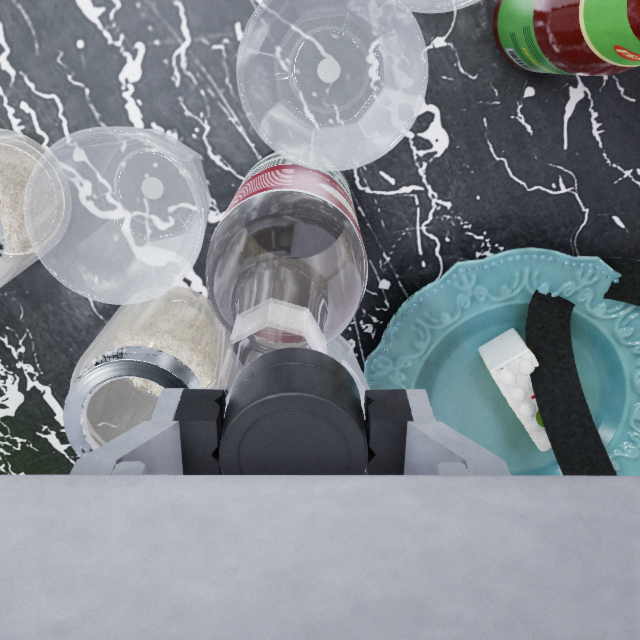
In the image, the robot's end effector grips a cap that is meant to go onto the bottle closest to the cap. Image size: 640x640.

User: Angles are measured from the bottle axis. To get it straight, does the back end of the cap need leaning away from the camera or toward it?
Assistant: Toward the camera
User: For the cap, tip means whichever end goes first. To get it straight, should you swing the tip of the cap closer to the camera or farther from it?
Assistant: farther
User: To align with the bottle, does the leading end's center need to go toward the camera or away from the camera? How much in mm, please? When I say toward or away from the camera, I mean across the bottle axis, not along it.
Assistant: toward, 2 mm
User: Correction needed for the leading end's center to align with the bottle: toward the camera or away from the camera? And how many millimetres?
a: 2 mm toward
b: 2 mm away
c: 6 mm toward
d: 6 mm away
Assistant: a
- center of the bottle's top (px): (273, 372)
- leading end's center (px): (295, 405)
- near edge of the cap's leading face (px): (301, 346)
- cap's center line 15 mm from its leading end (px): (294, 438)
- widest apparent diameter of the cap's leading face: 131 px
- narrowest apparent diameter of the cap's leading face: 113 px
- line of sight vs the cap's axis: 30.3 deg
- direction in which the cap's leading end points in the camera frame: [-0.02, -0.40, 0.92]
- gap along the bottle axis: 14 mm
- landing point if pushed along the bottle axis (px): (296, 381)
